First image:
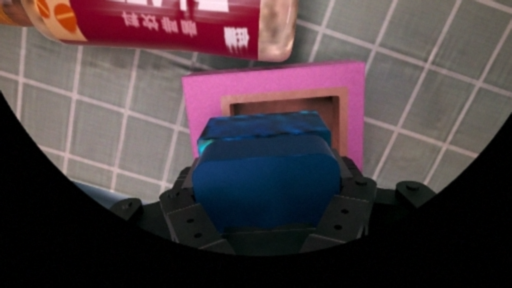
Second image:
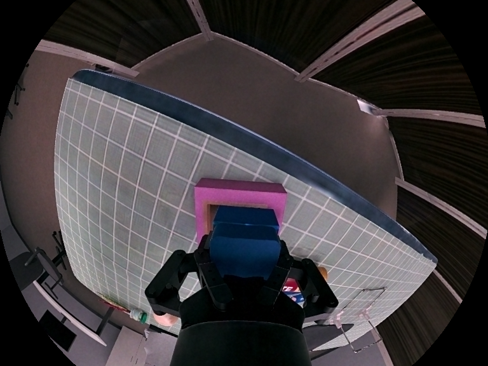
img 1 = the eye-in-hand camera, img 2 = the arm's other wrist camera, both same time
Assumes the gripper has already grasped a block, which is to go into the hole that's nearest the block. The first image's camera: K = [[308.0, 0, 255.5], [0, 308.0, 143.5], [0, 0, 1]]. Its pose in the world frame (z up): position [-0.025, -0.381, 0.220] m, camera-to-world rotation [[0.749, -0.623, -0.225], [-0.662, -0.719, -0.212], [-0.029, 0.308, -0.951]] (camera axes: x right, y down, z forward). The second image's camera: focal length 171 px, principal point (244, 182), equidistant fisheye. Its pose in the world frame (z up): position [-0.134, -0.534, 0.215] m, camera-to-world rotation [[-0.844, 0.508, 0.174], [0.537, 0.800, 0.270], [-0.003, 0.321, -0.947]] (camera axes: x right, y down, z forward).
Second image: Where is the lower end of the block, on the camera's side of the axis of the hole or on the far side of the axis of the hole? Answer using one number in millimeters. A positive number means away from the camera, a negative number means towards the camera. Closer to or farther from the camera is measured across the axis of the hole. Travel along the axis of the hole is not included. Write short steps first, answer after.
The second image: leading end at (244, 230), hole at (233, 229)
The first image: leading end at (266, 163), hole at (286, 151)
Let g be the gap along the axis, d the offset away from the second image's camera, and s the offset to the right in the second image
s ≈ 13.4 mm
In the second image it looks 0.0 mm out along the axis: 0.57 g + 0.82 d - 0.05 s = 0.0
In the first image it looks 4.6 mm out along the axis: 0.34 g - 0.94 d - 0.11 s = 4.6
Solving: g = 6.9 mm, d = -4.0 mm
So: -4.0

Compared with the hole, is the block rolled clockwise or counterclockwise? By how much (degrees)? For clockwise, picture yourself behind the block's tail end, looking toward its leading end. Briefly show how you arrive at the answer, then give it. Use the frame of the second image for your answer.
Across its leading end, its midline runs from (218, 228) to (270, 232)
Matched to the hole, that would run from (218, 228) to (270, 232)
So it's rolled about 0°
So: 0 deg

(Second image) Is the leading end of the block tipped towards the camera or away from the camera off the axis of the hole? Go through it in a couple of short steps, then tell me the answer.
If it were straight, the block would be seen about 35° from end-on
It's seen about 32° from end-on
Its tail end leans 35 - 32 = 3° towards the camera, so its leading end points away from the camera
So: Away
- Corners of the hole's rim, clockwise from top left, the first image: (229, 103), (339, 95), (339, 195), (239, 201)
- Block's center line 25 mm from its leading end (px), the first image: (266, 182)
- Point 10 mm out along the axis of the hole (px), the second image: (232, 234)
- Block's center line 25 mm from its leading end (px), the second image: (244, 242)
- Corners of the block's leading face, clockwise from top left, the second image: (218, 204), (274, 209), (266, 252), (218, 248)
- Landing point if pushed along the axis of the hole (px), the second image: (244, 227)
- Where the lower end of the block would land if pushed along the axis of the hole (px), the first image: (266, 159)

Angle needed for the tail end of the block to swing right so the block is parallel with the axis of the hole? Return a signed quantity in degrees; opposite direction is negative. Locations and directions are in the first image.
-1

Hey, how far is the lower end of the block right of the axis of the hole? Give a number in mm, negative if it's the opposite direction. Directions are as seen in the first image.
-13.5

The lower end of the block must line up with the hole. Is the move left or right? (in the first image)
Right
